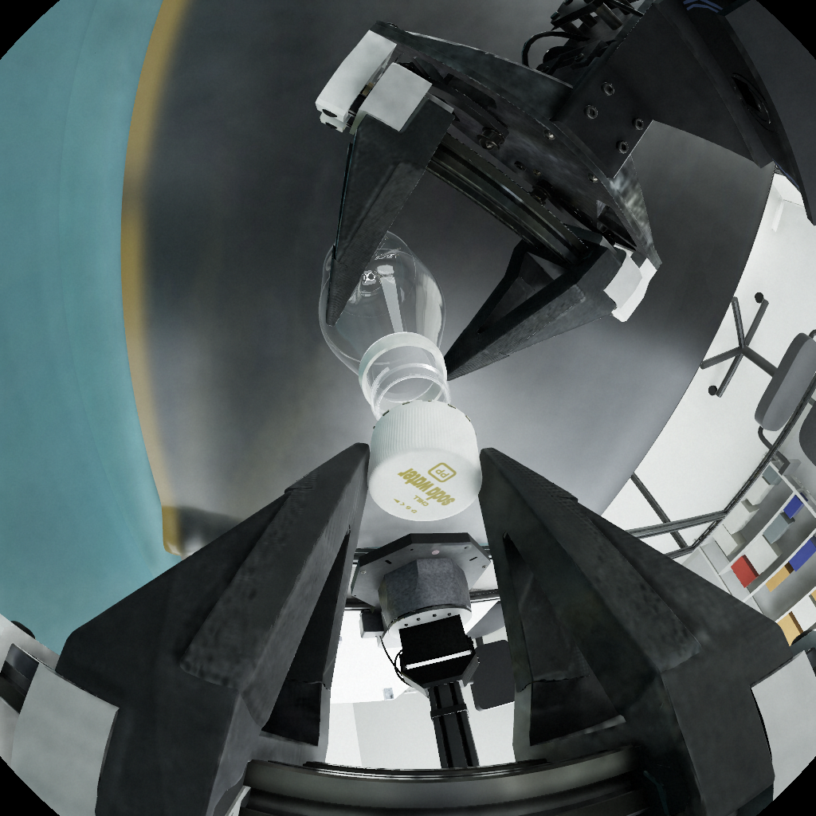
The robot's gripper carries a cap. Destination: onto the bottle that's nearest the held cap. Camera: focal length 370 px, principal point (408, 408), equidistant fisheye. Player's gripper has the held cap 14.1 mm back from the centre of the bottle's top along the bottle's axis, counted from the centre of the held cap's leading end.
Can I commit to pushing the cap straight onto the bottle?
No. Tilt the cap's tail end 11° right, pivoting on its leading end. Shift the cap 2.4 mm towards the camera. Then guide it straight on.
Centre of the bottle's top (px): (413, 407)
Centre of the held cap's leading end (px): (423, 441)
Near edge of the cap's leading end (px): (410, 399)
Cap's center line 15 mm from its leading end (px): (424, 479)
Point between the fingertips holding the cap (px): (425, 450)
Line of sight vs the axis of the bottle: 37°
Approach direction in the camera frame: [-0.17, -0.57, 0.80]
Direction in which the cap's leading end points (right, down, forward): [0.01, -0.60, 0.80]
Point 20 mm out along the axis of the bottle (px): (427, 449)
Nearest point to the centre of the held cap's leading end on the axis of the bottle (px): (422, 435)
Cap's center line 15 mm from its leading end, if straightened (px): (435, 478)
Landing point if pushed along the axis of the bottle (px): (414, 413)
